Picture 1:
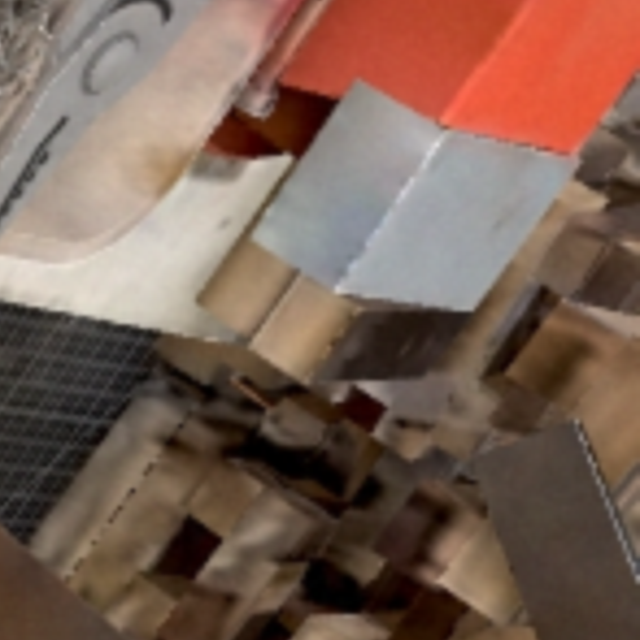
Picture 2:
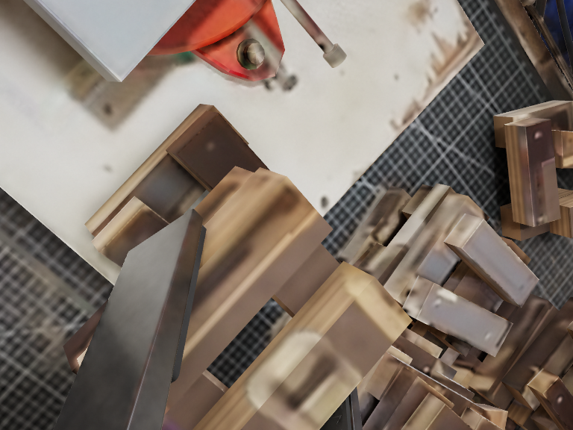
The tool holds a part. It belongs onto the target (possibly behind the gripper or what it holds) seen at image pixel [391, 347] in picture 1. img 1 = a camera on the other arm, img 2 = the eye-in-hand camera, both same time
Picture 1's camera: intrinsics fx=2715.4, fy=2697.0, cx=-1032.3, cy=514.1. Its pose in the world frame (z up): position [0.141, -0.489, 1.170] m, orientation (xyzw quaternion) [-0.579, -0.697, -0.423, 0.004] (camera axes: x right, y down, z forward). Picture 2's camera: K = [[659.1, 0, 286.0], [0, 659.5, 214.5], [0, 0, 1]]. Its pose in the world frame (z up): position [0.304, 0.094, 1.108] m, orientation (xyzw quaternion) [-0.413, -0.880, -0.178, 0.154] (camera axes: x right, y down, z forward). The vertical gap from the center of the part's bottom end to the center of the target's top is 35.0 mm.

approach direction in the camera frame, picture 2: [-0.42, -0.19, 0.89]
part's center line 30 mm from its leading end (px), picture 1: [627, 507]
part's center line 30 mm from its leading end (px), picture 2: [259, 353]
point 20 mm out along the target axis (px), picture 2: [204, 293]
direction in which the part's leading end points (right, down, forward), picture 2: [-0.43, -0.20, 0.88]
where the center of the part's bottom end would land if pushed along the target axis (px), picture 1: [390, 354]
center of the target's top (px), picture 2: [187, 276]
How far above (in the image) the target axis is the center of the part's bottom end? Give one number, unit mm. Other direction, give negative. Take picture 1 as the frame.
-1.3
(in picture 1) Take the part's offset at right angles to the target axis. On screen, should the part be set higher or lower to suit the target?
higher
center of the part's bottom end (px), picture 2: [220, 315]
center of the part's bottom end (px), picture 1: [513, 434]
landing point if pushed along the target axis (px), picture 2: [187, 283]
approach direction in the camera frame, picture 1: [-0.50, -0.58, 0.64]
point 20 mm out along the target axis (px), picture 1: [460, 393]
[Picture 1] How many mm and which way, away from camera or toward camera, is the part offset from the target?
2.2 mm away from the camera.
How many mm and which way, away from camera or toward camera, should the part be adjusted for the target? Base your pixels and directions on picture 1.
2.2 mm toward the camera.
